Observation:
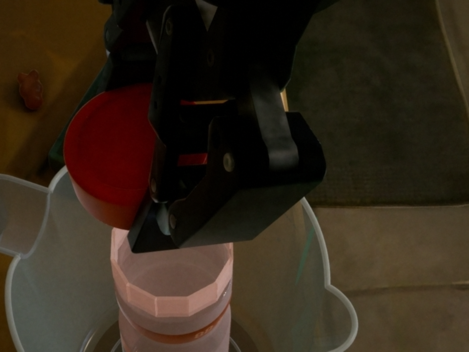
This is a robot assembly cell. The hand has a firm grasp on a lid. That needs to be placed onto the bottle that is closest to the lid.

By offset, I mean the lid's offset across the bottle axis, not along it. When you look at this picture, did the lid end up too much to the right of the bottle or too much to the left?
left

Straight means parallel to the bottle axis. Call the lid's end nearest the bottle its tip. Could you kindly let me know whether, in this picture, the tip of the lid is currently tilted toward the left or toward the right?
The tip is tilted toward the right.

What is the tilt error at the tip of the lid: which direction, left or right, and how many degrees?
Right, 5.5°

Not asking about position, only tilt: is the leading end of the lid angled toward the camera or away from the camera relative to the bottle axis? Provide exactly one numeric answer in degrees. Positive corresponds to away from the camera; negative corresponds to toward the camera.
-0.7

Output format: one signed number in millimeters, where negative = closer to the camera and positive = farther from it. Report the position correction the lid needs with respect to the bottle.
-20.4

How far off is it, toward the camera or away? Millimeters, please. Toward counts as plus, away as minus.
-20.4 mm

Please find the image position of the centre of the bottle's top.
(172, 244)

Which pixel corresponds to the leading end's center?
(144, 169)

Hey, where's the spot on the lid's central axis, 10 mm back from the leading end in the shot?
(140, 154)

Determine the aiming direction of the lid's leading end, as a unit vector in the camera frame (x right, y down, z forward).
[0.06, 0.54, 0.84]

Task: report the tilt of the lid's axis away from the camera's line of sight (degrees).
34.2

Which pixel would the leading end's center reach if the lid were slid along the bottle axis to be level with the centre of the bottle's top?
(146, 200)

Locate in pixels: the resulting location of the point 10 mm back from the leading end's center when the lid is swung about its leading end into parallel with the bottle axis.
(143, 154)
